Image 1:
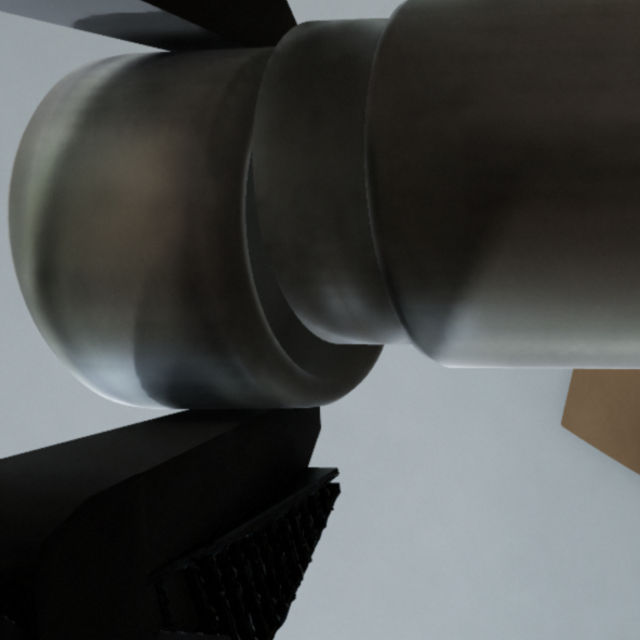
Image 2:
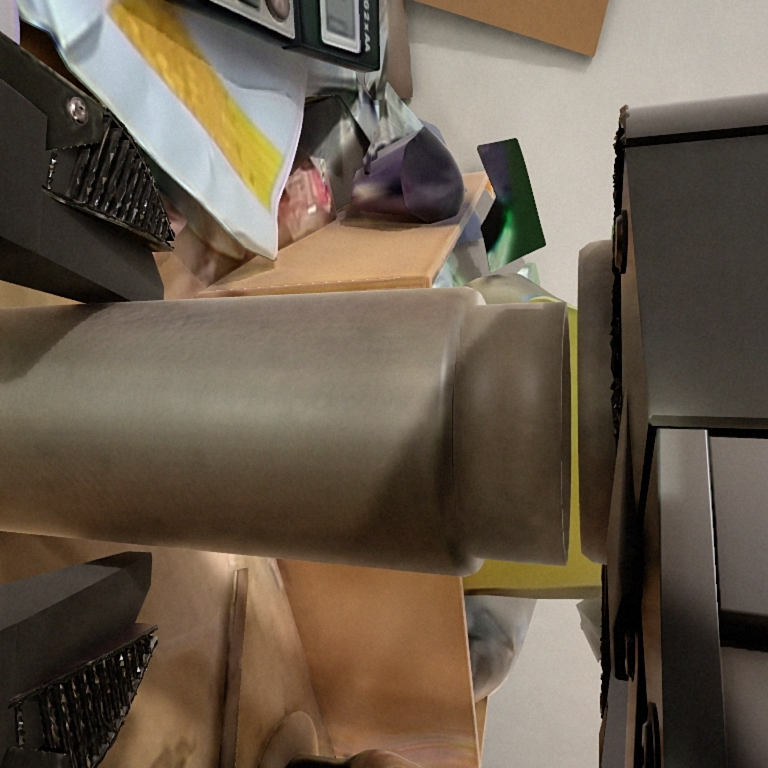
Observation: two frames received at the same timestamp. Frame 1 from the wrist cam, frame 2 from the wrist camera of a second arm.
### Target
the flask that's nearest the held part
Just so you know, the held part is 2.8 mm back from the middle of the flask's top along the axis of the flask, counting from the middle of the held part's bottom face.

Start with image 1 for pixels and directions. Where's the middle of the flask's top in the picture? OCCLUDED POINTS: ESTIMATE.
(337, 186)
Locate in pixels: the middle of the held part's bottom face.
(332, 230)
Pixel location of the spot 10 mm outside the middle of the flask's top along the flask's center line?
(281, 188)
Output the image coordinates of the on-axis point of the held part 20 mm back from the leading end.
(224, 232)
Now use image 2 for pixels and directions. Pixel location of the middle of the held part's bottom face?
(581, 401)
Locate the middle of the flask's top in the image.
(567, 434)
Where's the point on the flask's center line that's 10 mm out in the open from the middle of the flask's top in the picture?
(619, 435)
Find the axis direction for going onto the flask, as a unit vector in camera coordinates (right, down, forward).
[-0.95, 0.00, 0.32]
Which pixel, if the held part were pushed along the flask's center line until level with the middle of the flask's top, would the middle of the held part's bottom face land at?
(566, 400)
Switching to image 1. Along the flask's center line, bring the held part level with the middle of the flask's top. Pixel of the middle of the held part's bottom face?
(347, 229)
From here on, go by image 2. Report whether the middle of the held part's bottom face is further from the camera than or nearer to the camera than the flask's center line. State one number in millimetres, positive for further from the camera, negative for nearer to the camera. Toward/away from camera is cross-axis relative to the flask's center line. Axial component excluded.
-4
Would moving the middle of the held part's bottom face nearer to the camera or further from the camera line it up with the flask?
further
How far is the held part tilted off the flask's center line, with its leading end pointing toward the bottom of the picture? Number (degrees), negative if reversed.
0
